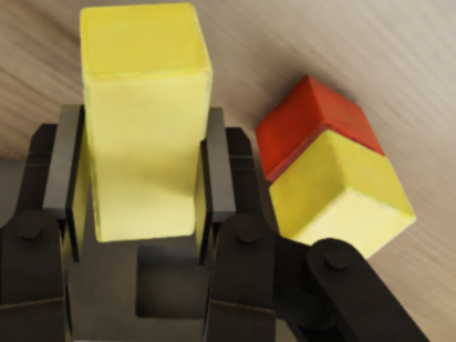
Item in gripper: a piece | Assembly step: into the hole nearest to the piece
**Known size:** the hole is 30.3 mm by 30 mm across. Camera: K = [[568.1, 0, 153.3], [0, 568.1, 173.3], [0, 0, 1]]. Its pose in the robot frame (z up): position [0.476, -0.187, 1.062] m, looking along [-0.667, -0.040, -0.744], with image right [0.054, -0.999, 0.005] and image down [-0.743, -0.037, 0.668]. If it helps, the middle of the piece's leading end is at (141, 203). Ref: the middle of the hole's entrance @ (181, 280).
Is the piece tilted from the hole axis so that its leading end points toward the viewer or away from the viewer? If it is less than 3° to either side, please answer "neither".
away
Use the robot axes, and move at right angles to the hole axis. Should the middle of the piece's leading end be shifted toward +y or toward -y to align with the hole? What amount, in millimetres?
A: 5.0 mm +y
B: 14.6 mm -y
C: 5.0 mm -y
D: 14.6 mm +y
B
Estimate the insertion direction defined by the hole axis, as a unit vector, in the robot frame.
[-1.00, 0.00, 0.00]
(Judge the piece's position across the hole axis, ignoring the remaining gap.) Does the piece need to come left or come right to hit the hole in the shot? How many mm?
Right, 15.3 mm
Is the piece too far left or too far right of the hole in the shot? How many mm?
Left, 15.3 mm
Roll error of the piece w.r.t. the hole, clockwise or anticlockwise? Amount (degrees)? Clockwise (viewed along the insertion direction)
7° anticlockwise
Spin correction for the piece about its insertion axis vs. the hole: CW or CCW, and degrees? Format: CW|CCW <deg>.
CW 7
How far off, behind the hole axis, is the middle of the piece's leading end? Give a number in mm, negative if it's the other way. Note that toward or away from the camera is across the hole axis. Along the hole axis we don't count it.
+7.3
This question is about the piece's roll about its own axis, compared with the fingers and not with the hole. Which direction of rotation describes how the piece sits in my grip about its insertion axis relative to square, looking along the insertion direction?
Counterclockwise
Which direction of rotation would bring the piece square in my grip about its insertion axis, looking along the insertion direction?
Clockwise
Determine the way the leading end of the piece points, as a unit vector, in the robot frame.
[-1.00, -0.03, -0.09]
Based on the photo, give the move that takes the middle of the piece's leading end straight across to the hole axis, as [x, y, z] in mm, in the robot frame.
[0.0, -14.6, 8.7]
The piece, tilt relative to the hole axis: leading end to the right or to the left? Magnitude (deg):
1° right
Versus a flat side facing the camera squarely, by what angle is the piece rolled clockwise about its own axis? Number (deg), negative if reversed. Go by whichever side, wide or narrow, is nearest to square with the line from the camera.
-6
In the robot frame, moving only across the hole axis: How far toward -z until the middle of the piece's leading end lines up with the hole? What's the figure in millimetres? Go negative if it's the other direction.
-8.7
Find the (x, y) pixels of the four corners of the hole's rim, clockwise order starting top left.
(137, 244), (222, 248), (230, 320), (134, 317)
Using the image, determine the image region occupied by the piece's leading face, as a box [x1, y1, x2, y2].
[92, 167, 194, 244]
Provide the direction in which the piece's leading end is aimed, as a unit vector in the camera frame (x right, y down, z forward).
[-0.02, 0.68, 0.73]
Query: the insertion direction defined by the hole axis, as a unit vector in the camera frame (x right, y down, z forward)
[-0.05, 0.74, 0.67]
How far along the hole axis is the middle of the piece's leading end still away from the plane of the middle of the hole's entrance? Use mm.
27.2 mm
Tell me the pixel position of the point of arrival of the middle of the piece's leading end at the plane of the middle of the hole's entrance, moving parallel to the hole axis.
(138, 259)
